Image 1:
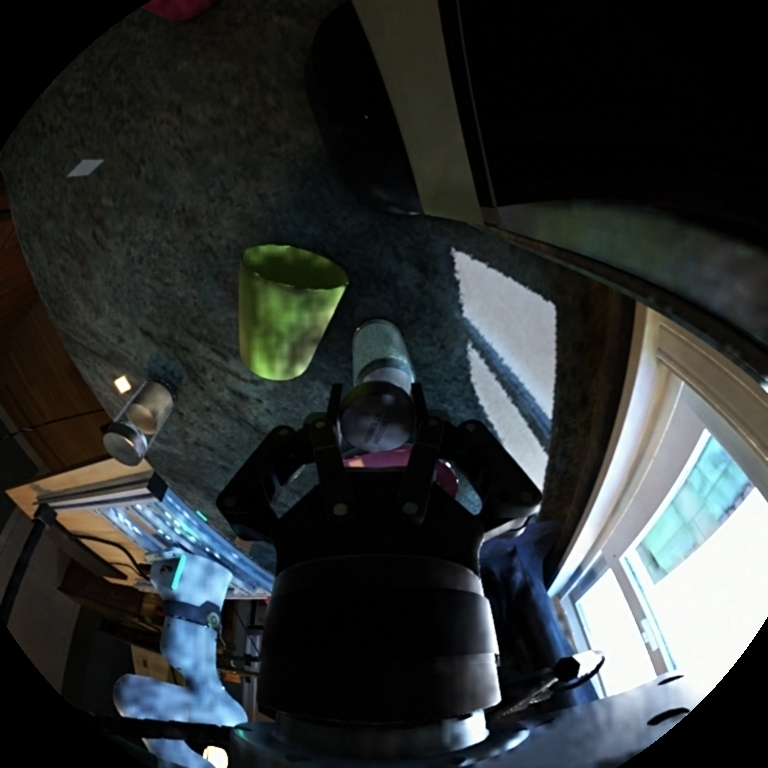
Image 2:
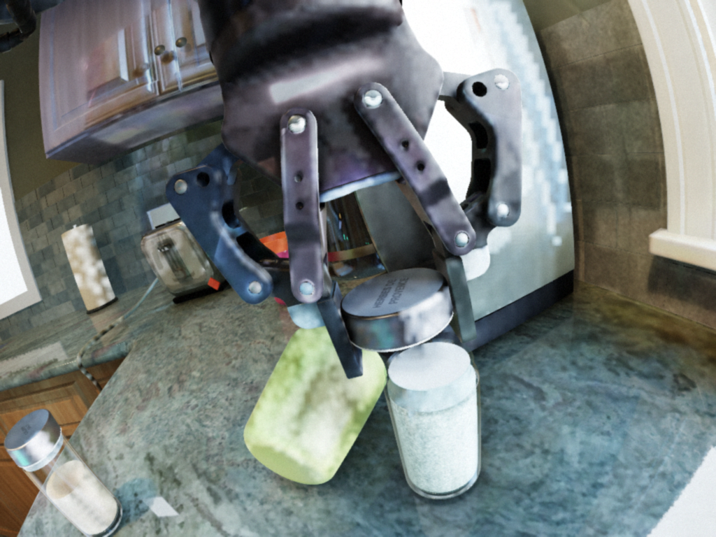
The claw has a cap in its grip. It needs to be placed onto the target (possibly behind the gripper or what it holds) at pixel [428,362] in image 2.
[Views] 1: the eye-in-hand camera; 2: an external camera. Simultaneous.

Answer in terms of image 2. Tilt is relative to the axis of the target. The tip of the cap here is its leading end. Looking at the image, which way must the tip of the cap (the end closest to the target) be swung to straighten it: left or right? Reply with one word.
left

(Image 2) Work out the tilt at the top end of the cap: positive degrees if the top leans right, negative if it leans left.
-3°

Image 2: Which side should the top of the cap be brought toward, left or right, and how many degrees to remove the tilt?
Right, 3°

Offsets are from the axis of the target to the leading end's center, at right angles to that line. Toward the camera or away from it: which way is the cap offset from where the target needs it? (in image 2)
Away

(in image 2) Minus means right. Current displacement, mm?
8.6 mm

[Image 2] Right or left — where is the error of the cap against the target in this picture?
Left
